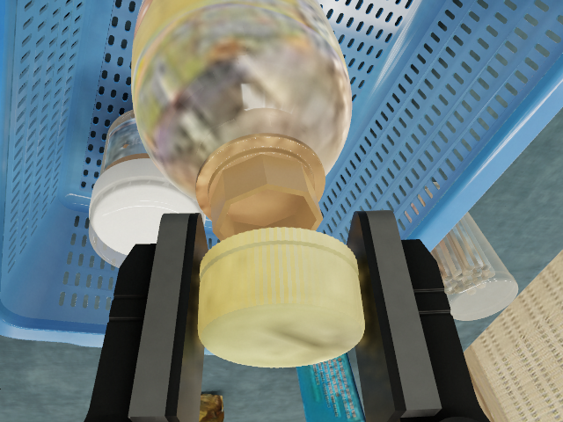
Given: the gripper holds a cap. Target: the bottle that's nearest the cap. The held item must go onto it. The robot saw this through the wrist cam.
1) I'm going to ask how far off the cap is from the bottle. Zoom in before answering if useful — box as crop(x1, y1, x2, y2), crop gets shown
crop(100, 40, 410, 350)
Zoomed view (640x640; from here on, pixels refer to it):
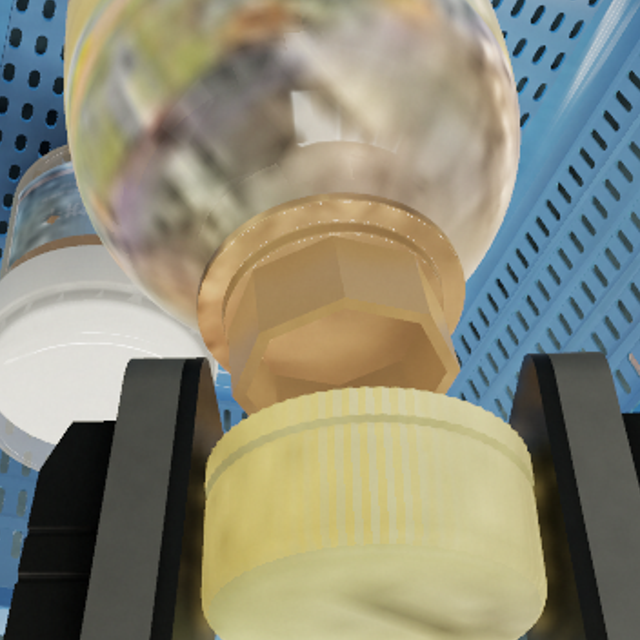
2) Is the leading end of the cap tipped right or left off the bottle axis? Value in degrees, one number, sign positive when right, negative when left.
8
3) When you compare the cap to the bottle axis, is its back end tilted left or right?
Left
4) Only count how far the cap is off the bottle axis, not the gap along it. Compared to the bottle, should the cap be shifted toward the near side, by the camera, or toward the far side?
Toward the far side, 4.5 mm.
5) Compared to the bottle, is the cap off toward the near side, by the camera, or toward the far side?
Toward the near side, 4.5 mm.
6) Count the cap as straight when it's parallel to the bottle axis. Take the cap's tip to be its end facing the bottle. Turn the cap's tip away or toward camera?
away
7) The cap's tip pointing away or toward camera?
toward
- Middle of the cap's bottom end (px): (369, 478)
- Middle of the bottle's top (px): (348, 382)
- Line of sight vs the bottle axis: 47°
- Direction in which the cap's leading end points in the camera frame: [-0.03, -0.80, 0.60]
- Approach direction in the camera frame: [-0.15, -0.70, 0.70]
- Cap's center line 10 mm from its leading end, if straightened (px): (386, 568)
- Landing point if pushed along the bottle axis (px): (345, 353)
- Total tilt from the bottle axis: 10°
